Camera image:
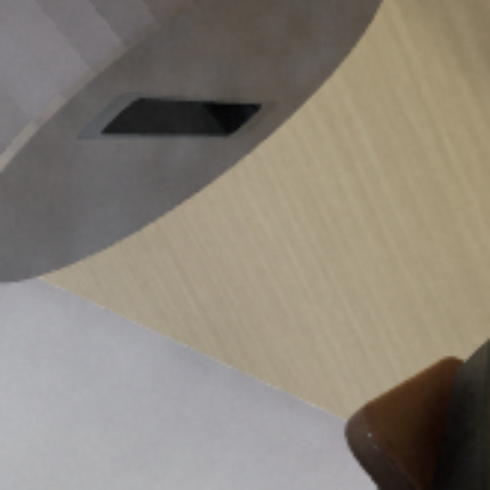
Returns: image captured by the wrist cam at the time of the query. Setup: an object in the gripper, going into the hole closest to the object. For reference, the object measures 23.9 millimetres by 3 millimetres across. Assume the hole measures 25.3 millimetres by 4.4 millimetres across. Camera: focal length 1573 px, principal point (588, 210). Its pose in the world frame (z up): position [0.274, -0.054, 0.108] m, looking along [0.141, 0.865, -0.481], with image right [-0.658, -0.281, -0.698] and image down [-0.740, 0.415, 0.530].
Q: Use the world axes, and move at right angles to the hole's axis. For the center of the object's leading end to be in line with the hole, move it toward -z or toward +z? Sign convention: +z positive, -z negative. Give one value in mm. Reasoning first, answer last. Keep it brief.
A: Move to the right ≈ 0.5 mm, along [-0.02, -0.34, -0.94]
Move further from the camera ≈ 5.1 mm, along [0.05, 0.94, -0.34]
z: 0.5 × -0.94 + 5.1 × -0.34 = -2.2 mm
Final answer: -2.2
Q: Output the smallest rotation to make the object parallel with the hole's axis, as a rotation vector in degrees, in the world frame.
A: [0, 1, 0]
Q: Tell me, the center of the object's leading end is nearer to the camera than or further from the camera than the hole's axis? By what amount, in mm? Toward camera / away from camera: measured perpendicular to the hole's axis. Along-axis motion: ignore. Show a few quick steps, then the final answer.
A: Leading end at (399, 385), hole at (188, 118)
Gap along the axis ≈ 29.7 mm
Pushed straight in, it lands at (172, 107)
Its miss has a component of 18.4 px nearer to the camera
Scale that way ≈ 3.59 px/mm
Offset = 18.4 / 3.59 = 5.1 mm
Final answer: 5.1 mm nearer
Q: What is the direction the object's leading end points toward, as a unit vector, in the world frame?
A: [1.00, -0.05, 0.01]
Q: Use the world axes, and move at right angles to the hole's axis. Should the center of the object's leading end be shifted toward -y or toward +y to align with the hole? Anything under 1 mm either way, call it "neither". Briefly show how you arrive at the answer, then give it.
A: Move to the right ≈ 0.5 mm, along [-0.02, -0.34, -0.94]
Move further from the camera ≈ 5.1 mm, along [0.05, 0.94, -0.34]
y: 0.5 × -0.34 + 5.1 × 0.94 = 4.6 mm
Final answer: +y
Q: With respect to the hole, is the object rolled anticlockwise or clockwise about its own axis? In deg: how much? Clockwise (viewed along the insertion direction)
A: 7 degrees anticlockwise
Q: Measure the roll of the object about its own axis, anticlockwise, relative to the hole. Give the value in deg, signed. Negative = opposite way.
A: +7
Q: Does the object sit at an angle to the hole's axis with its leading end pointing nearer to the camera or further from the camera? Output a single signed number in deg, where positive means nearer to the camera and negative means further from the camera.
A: 0
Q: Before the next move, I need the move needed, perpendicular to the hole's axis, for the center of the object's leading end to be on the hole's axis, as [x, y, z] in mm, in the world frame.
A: [0.3, 4.7, -2.2]
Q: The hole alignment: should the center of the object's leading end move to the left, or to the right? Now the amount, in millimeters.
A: 0.5 mm right
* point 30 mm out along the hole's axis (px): (409, 389)
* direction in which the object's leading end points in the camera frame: [-0.65, -0.75, 0.09]
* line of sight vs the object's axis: 85 degrees
